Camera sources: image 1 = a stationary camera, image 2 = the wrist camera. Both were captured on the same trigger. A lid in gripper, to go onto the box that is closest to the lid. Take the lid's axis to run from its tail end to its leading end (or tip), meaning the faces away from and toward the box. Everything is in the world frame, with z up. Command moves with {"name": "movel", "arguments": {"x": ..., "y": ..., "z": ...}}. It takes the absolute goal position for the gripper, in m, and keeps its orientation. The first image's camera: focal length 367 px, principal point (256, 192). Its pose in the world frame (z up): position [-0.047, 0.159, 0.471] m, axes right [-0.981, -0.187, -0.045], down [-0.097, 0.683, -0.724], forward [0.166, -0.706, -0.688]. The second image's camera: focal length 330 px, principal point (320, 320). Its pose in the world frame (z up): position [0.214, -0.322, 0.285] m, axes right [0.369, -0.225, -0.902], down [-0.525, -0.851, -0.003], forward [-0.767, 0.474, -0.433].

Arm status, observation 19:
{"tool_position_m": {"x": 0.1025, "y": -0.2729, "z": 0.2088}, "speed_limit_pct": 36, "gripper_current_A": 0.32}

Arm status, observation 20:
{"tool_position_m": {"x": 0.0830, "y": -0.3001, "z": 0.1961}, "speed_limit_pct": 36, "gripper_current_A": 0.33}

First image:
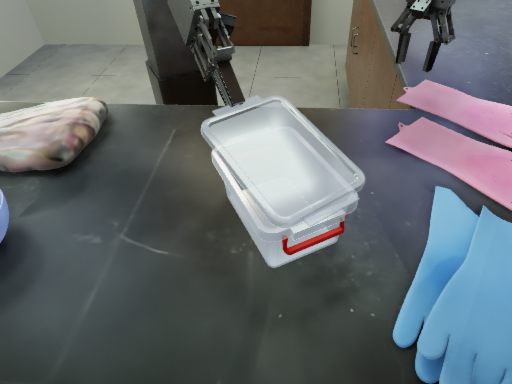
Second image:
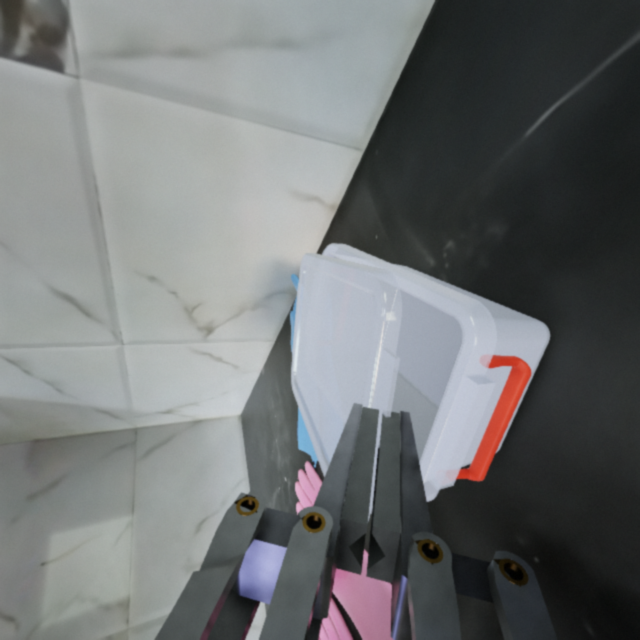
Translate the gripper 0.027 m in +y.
{"name": "movel", "arguments": {"x": 0.0830, "y": -0.2731, "z": 0.1961}}

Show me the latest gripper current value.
0.33 A
